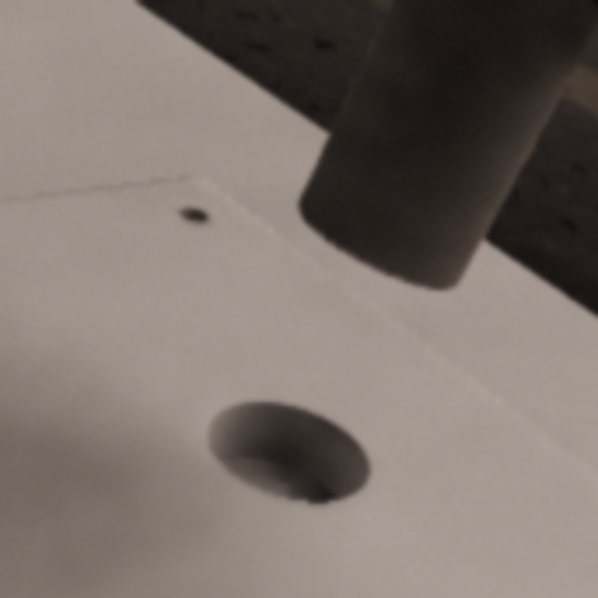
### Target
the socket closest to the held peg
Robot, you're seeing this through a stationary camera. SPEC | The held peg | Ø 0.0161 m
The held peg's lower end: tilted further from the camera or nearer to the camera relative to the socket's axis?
nearer

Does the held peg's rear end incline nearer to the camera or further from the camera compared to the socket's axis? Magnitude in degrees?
further, 11°

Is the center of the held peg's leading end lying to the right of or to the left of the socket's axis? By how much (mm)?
right, 2 mm

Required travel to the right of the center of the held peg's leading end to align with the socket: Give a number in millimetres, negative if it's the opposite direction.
-2

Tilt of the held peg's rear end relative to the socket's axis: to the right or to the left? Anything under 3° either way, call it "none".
right

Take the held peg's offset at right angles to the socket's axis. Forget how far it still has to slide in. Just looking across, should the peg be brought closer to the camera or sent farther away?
farther away

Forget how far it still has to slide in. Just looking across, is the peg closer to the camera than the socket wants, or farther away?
closer

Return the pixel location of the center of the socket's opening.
(288, 449)

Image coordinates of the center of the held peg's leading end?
(376, 248)

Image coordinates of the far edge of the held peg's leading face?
(379, 228)

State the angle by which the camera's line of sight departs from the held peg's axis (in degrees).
78°

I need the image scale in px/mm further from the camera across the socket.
5.2

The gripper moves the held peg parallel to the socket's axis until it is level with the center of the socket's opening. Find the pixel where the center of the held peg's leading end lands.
(301, 469)
